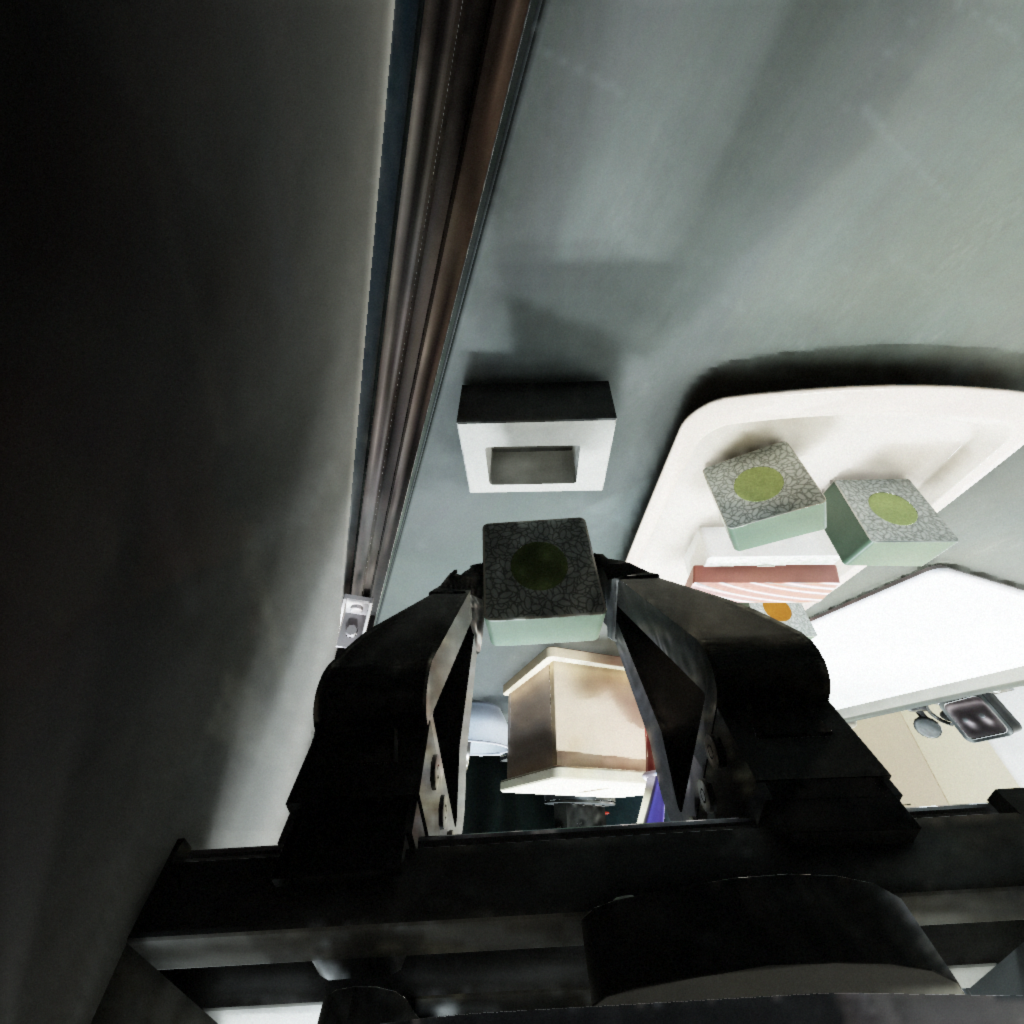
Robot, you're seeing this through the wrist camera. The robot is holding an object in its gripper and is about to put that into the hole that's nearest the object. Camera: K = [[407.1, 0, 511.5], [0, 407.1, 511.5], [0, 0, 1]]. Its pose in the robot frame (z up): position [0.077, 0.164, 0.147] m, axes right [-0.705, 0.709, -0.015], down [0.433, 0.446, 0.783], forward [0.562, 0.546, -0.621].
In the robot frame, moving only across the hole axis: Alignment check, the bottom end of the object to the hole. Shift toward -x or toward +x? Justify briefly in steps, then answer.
Move to the right ≈ 0.1 mm, along [-0.74, 0.67, 0.00]
Move away from the viewer ≈ -2.5 mm, along [0.67, 0.74, 0.00]
x: 0.1 × -0.74 + -2.5 × 0.67 = -1.7 mm
Answer: -x
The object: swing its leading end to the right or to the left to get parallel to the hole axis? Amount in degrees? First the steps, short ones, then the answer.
Leading end at [533, 535]
30 mm back along its center line: [540, 610]
If it were straight, that would be at [535, 610]
The difference has a component of 5.4 px to the right
At about 3.04 px/mm, that's 5.4 / 3.04 = 1.8 mm
Its rear end leans asin(1.8 / 30) = 3° that way, so its leading end points to the left
Answer: Right, 3 degrees
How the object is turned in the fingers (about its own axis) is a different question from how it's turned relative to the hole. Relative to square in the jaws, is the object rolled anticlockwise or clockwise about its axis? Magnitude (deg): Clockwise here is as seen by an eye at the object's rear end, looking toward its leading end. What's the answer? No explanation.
Anticlockwise, 1 degree
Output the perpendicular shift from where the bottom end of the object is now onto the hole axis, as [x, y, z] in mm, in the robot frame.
[-1.7, -1.8, 0.0]
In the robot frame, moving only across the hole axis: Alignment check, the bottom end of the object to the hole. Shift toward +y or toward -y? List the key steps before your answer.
Move to the right ≈ 0.1 mm, along [-0.74, 0.67, 0.00]
Move away from the viewer ≈ -2.5 mm, along [0.67, 0.74, 0.00]
y: 0.1 × 0.67 + -2.5 × 0.74 = -1.8 mm
Answer: -y
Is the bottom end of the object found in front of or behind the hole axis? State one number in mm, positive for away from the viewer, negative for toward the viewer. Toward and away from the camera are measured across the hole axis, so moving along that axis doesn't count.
+2.5
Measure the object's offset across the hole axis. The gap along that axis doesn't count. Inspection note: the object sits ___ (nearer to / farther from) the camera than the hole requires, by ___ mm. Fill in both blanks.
Farther from, 2.5 mm
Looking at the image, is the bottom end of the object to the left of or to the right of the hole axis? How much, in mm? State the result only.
Left, 0.1 mm
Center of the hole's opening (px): [532, 466]
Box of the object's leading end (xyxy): [482, 515, 584, 553]
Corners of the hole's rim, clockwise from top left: [484, 447], [580, 445], [575, 483], [489, 484]
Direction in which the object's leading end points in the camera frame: [-0.04, -0.79, 0.62]
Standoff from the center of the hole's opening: 34.1 mm
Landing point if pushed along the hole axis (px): [532, 470]
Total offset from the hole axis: 2.5 mm
